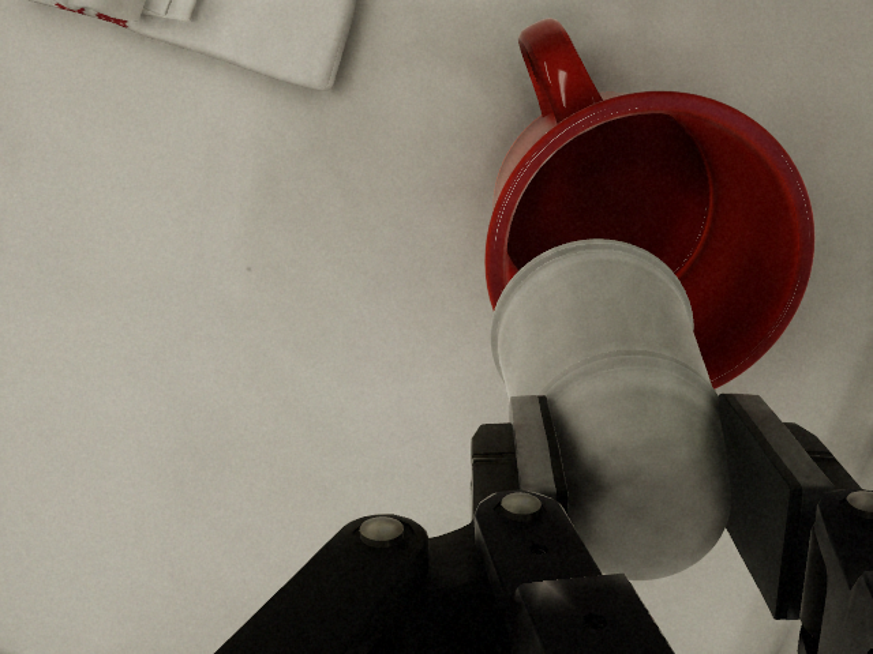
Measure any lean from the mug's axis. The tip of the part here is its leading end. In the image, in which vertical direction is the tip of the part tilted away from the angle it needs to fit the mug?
Up

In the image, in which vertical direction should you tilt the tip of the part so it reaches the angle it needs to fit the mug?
Down

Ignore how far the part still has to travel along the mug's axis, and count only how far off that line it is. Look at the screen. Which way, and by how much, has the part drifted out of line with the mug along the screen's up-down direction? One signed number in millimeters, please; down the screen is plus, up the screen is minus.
+3.9 mm

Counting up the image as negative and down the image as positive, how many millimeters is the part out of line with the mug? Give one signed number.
+3.9 mm

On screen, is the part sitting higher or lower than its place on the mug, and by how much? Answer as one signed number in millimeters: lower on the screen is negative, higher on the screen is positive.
-3.9 mm

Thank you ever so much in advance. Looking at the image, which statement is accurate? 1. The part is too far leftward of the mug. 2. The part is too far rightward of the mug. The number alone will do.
1
